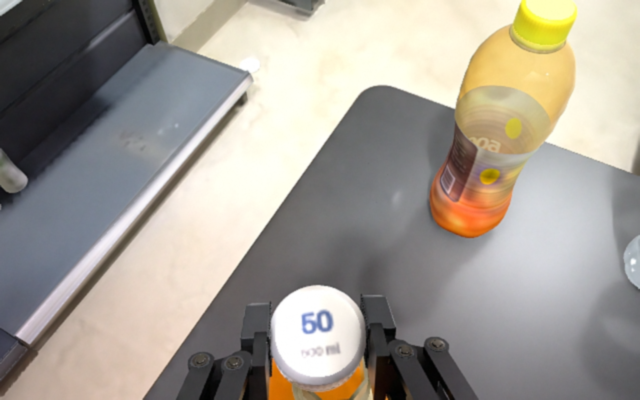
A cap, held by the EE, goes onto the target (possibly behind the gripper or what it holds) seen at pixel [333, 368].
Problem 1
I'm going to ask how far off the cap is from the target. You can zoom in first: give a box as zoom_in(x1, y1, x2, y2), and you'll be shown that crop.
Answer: zoom_in(200, 200, 400, 400)
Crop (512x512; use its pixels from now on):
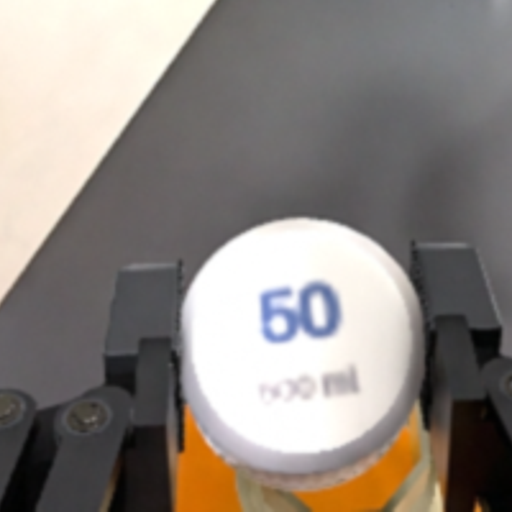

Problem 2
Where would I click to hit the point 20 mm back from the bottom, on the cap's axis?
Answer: (301, 338)

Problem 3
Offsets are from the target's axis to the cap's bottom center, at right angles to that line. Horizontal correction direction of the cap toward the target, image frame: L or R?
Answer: R

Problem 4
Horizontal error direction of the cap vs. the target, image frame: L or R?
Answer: L

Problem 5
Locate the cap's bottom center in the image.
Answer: (301, 368)

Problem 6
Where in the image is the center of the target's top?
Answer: (342, 432)

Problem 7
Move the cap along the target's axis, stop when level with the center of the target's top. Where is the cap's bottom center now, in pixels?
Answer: (302, 393)

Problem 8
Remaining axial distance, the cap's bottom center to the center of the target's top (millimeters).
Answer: Can't tell exactly when looking along the axis: about 9 to 29 mm. A side view would settle it.

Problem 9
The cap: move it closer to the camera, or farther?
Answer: Closer

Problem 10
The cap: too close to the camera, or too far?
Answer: Too far

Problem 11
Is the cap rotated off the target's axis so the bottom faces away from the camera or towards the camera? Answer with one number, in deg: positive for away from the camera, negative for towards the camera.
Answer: +7

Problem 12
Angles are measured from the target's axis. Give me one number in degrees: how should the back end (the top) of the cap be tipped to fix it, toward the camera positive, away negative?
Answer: -7°

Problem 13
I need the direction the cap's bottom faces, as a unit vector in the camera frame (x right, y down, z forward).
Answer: [-0.01, 0.44, 0.90]
